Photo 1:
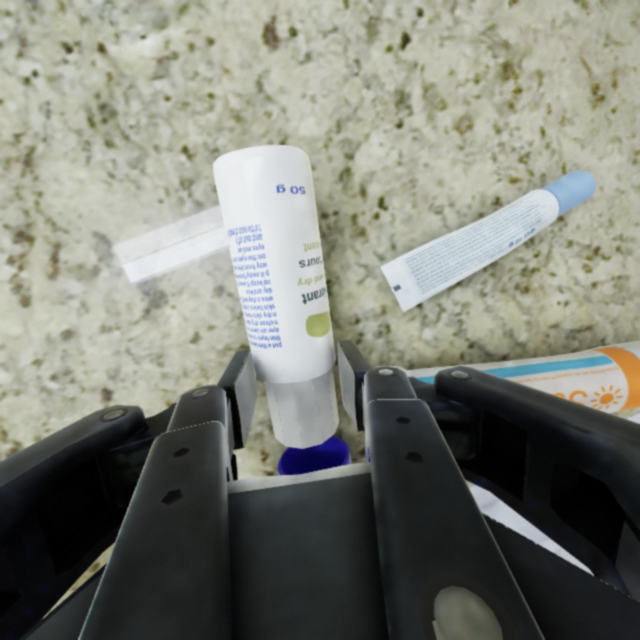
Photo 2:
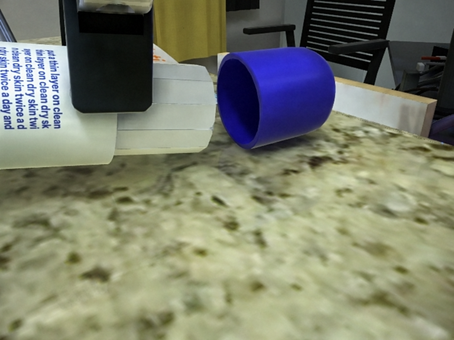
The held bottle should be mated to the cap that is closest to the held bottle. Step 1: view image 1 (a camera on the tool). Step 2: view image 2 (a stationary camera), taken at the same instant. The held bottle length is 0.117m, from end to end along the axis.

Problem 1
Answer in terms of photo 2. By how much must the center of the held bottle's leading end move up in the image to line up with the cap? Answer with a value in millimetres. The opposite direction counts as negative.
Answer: 0
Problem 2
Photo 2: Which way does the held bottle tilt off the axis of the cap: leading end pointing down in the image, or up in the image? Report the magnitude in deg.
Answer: 10.0° down
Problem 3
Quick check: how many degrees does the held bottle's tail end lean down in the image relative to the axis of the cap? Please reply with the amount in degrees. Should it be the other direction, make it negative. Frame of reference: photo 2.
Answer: -10.0
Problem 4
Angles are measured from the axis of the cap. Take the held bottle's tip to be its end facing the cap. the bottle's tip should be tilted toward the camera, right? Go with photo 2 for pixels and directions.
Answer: yes
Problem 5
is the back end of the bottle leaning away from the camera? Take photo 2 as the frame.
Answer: no
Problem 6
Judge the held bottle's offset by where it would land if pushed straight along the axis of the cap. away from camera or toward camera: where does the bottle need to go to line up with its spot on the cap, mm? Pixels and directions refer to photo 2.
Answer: away from camera, 1 mm
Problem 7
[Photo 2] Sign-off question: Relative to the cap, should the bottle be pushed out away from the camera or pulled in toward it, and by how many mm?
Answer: Out away from the camera, 1 mm
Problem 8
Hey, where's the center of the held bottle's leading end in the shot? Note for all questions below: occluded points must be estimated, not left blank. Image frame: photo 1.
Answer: (306, 424)
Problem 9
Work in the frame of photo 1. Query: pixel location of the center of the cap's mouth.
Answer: (313, 455)
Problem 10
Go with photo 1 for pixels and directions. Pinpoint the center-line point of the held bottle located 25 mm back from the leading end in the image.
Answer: (298, 379)
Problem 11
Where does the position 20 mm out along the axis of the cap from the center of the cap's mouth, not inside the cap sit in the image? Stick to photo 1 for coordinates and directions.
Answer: (306, 418)
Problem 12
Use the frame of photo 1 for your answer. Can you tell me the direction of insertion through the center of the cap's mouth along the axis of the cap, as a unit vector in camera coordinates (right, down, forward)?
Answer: [0.17, 0.98, 0.11]
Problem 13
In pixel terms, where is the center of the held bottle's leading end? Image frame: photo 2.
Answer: (197, 108)
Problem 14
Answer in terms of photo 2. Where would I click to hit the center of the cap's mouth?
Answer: (237, 102)
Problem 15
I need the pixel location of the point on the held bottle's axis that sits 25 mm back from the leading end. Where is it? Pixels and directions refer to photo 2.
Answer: (131, 108)
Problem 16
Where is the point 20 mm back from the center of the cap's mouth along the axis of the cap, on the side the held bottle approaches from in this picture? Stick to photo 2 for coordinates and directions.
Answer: (190, 110)
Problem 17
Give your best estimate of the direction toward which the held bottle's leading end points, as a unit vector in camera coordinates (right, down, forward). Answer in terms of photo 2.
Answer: [0.89, -0.06, 0.46]
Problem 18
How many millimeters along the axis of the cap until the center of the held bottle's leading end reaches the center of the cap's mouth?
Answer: 17 mm
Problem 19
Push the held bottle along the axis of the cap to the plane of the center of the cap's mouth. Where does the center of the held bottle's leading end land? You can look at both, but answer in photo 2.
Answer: (237, 101)
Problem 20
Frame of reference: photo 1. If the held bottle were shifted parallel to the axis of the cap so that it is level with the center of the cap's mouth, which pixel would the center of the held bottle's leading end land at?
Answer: (312, 456)
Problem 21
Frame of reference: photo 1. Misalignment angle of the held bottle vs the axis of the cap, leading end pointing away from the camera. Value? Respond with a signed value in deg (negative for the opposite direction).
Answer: 10.2
